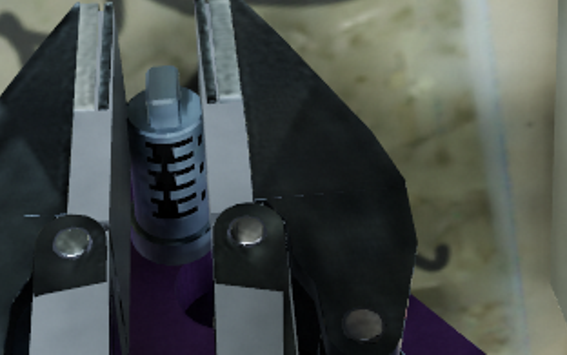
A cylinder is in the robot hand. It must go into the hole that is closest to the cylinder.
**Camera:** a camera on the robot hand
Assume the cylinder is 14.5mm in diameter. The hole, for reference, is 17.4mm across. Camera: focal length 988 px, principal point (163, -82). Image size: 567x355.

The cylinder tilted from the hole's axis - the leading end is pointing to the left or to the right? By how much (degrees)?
1 degree left
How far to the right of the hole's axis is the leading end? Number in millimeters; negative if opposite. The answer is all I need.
-7.6
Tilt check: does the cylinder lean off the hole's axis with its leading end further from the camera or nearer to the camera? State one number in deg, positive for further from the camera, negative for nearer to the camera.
1
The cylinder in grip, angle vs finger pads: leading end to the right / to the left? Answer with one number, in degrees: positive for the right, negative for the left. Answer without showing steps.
0
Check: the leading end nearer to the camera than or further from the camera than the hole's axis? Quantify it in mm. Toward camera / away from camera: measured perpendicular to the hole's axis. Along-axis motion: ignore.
4.7 mm further
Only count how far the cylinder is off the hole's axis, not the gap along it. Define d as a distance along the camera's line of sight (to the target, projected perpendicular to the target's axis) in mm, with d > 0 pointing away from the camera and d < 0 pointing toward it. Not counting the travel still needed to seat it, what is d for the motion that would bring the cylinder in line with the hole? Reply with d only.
-4.7
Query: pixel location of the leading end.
(175, 232)
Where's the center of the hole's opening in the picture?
(227, 285)
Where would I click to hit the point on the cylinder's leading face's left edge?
(131, 235)
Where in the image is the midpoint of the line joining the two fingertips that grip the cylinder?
(161, 80)
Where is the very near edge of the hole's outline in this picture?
(232, 329)
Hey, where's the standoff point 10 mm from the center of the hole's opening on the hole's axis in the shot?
(223, 241)
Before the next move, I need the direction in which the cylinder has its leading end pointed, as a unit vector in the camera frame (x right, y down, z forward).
[0.07, 0.88, 0.48]
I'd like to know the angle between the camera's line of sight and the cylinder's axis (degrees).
44
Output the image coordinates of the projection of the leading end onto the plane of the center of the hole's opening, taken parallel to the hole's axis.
(179, 267)
